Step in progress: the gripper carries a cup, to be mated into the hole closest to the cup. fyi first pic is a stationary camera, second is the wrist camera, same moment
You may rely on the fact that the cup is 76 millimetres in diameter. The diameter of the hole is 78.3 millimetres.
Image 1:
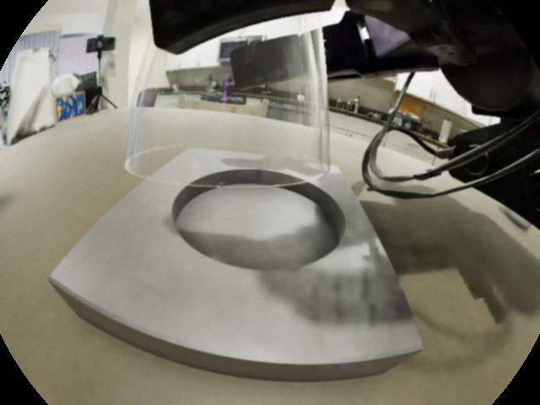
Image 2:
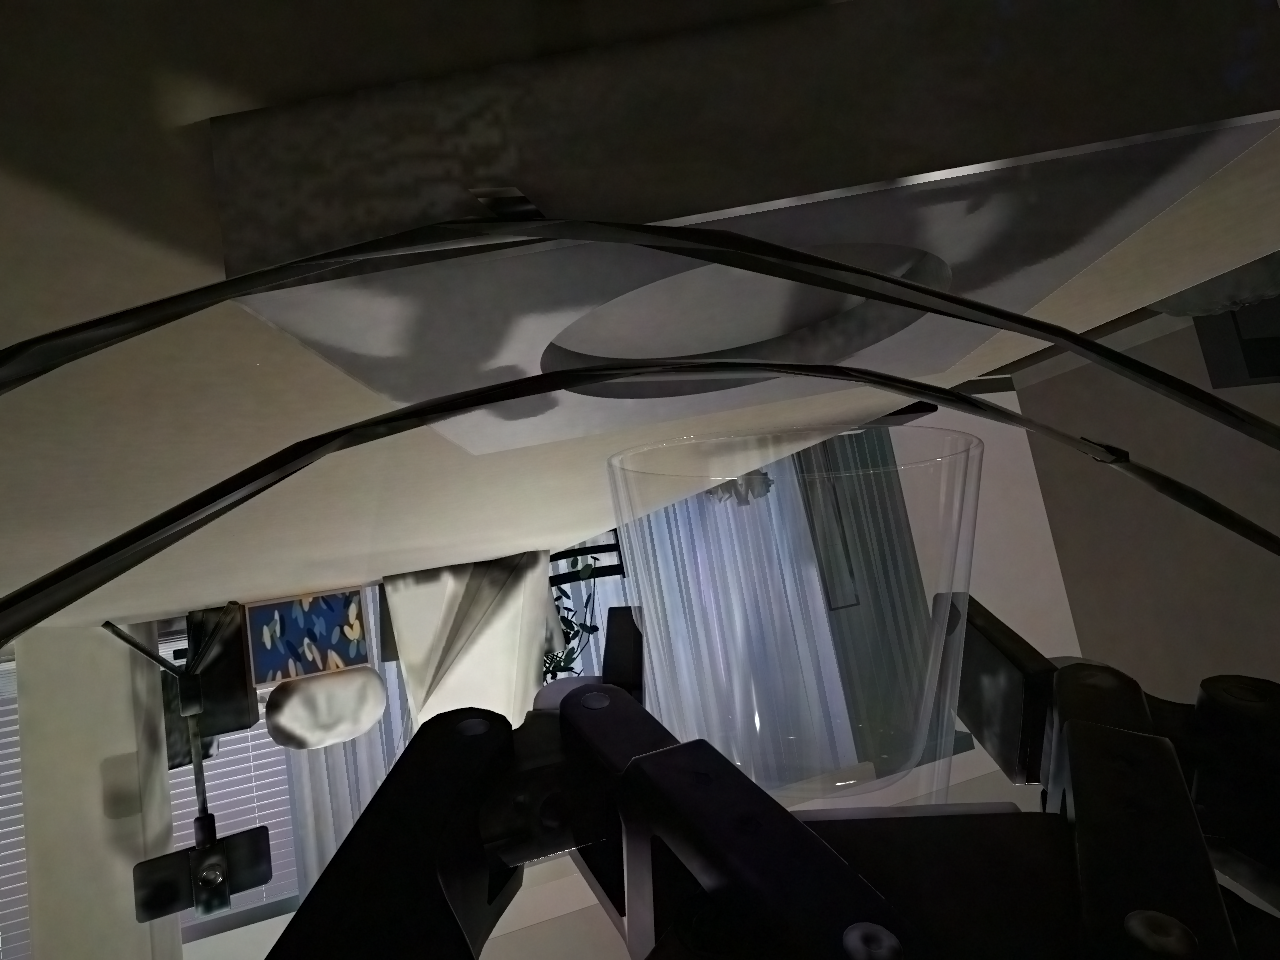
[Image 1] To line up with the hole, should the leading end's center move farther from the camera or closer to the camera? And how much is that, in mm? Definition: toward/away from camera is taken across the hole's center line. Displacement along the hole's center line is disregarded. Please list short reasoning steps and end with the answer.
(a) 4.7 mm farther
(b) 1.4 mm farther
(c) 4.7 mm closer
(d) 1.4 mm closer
Image 1: leading end at (226, 155), hole at (260, 202)
Image 2: leading end at (785, 456), hole at (739, 339)
Let g be the gap along the axis, d the offset away from image 1's camera, and s the offset to the right in image 1
s ≈ -15.1 mm
In image 1 it looks 16.1 mm out along the axis: 0.86 g + 0.51 d + 0.05 s = 16.1
In image 2 it looks 4.5 mm across the axis (right is positive): -1.0 d + 0.01 s = 4.5
Solving: g = 22.4 mm, d = -4.7 mm
=> a
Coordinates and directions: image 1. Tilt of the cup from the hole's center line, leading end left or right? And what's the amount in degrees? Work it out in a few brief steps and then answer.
Leading end at (226, 155)
30 mm back along its center line: (232, 77)
If it were straight, that would be at (232, 75)
The difference has a component of 0.3 px left
At about 2.82 px/mm, that's 0.3 / 2.82 = 0.1 mm
Its rear end leans asin(0.1 / 30) = 0° that way
=> 0°
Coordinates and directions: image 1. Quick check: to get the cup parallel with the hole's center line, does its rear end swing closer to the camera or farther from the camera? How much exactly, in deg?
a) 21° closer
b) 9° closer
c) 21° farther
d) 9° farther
b
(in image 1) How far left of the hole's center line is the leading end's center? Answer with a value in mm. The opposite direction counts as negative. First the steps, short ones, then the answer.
Leading end at (226, 155), hole at (260, 202)
Gap along the axis ≈ 22.5 mm
Pushed straight in, it lands at (225, 206)
Its miss has a component of 34.4 px left
Scale that way ≈ 2.28 px/mm
Offset = 34.4 / 2.28 = 15.1 mm
=> 15.1
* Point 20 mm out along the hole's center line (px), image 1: (265, 160)
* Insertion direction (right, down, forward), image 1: [-0.11, 0.85, 0.51]
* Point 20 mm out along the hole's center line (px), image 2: (759, 438)
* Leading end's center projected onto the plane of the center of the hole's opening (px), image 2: (764, 355)
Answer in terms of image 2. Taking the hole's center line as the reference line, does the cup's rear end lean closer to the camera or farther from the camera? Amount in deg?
0°
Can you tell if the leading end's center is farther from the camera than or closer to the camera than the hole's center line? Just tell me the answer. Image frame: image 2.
Farther
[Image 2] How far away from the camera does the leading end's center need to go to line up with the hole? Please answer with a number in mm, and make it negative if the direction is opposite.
-15.3
